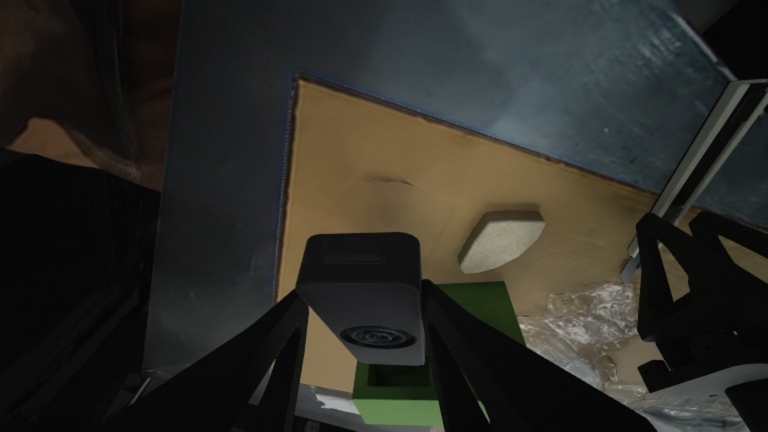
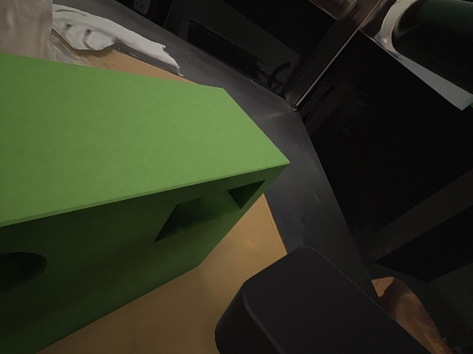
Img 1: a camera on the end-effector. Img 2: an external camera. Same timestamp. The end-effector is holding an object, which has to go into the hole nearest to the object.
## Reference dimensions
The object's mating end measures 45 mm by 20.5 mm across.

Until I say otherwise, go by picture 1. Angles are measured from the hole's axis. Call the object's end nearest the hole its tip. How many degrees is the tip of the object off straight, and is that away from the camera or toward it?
14°, away from the camera
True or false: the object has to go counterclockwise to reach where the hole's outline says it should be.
True.
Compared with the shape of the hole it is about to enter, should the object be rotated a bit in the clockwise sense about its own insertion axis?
No
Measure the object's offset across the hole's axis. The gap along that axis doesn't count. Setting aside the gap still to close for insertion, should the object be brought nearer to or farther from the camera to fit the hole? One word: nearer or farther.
nearer
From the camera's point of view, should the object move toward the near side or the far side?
Toward the near side.
